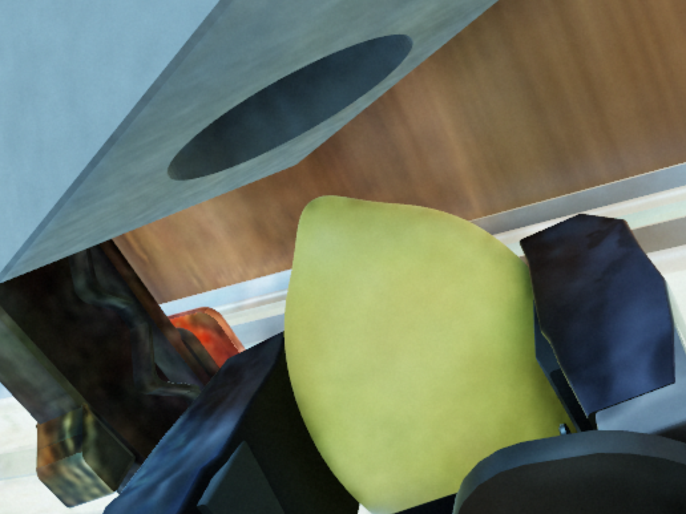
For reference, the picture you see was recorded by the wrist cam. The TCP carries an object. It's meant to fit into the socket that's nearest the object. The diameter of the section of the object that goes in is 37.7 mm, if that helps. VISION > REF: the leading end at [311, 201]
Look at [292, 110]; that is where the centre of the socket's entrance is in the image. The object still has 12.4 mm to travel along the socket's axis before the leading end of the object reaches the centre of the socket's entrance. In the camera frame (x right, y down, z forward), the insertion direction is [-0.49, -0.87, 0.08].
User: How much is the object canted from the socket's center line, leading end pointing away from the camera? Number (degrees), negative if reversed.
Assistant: -9
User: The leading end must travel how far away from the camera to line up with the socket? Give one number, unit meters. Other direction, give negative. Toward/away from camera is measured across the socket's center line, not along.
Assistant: -0.001
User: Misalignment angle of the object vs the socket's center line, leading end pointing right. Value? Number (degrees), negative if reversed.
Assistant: -7
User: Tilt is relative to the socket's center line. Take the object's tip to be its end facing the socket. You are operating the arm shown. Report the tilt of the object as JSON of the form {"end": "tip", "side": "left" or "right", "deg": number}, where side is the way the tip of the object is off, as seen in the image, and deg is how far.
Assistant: {"end": "tip", "side": "left", "deg": 7}
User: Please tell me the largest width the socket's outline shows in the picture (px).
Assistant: 280
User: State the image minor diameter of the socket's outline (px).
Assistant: 59
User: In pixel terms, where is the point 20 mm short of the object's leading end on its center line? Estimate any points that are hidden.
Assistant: [393, 312]
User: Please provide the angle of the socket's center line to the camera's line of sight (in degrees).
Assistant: 78
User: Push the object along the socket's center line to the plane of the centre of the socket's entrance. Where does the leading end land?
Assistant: [268, 125]
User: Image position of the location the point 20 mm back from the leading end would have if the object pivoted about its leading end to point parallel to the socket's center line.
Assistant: [380, 324]
